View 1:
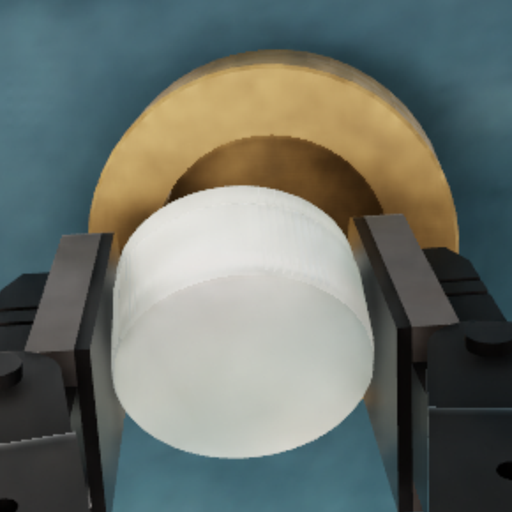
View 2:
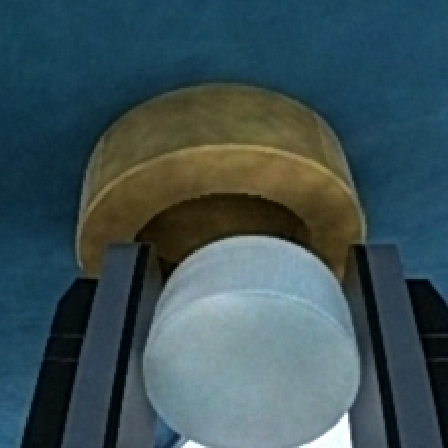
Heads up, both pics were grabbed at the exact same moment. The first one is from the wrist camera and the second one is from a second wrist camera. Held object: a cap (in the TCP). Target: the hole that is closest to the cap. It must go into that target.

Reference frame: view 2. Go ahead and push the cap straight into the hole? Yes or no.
No. Swing the cap's back end 5° to the right and 24° away from the viewer, pivoting on its leading end. Shift the cap 4.0 mm to the left. Then guide it straight in.
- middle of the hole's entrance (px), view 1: (272,250)
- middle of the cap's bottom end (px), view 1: (236,280)
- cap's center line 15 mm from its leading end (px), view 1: (243,364)
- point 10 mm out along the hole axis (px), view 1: (268,272)
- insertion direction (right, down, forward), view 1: [0.04, -0.24, 0.97]
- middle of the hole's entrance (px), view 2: (222,258)
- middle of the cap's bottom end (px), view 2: (252,319)
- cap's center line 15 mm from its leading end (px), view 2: (251,378)
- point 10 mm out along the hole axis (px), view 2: (227,305)
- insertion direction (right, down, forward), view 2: [-0.12, -0.77, 0.63]
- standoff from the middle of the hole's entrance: 13.1 mm
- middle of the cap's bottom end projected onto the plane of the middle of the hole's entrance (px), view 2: (245,256)
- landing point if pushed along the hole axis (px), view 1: (243,250)
